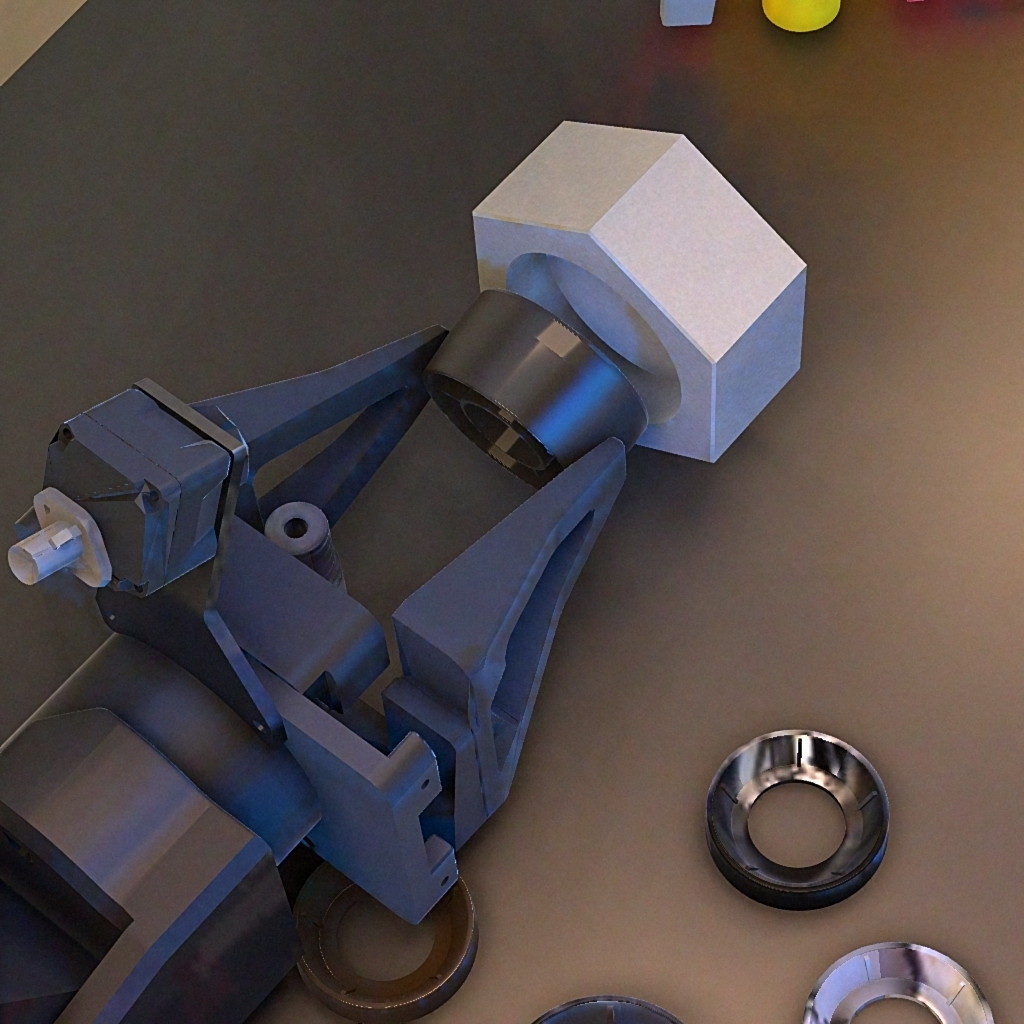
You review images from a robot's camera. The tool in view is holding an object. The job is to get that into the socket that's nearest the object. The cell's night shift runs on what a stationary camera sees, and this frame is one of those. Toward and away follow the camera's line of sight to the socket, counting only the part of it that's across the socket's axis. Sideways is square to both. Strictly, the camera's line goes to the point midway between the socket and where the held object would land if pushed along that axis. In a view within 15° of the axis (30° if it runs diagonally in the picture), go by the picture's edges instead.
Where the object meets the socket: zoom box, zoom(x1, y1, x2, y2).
zoom(380, 150, 790, 560)
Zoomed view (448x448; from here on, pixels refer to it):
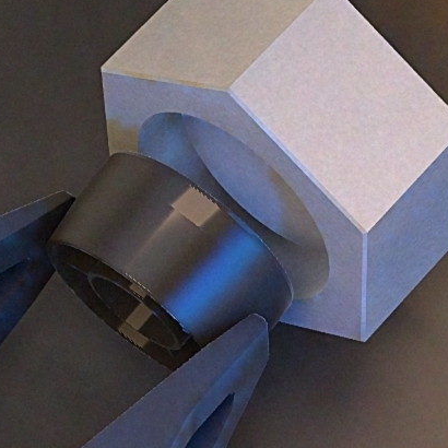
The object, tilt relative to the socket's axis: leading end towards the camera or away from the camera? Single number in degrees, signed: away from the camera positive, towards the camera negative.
-10
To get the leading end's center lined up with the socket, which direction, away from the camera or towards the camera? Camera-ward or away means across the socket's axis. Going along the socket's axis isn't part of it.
Towards
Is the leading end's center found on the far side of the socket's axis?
Yes
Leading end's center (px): [202, 227]
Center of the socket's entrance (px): [232, 207]
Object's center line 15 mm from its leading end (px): [156, 283]
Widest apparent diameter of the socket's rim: 244 px
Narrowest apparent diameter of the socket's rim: 108 px
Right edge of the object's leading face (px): [292, 302]
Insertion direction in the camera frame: [0.63, -0.67, 0.38]
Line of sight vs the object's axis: 74°
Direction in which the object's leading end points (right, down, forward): [0.62, -0.76, 0.21]
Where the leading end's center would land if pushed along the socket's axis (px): [218, 211]
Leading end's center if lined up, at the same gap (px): [215, 224]
